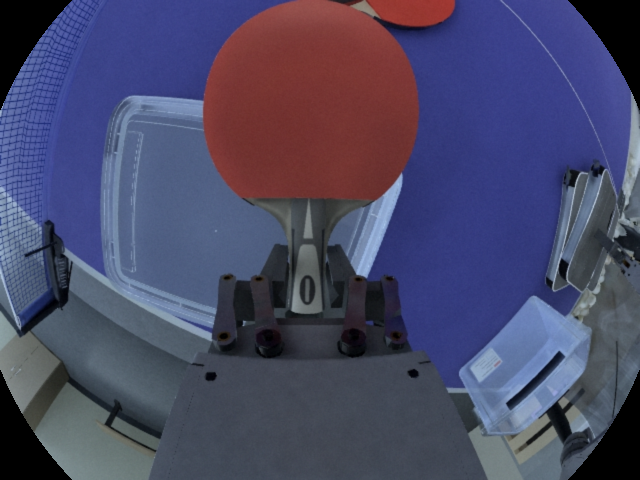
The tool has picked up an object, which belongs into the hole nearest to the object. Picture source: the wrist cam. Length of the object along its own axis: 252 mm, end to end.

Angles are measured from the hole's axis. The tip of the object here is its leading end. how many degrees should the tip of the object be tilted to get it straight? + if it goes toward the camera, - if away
+4°
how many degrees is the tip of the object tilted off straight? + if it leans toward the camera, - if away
-4°
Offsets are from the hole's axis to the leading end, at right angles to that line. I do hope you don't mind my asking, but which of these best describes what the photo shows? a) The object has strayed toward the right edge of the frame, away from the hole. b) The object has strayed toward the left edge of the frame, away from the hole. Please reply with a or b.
a
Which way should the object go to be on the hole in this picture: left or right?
left
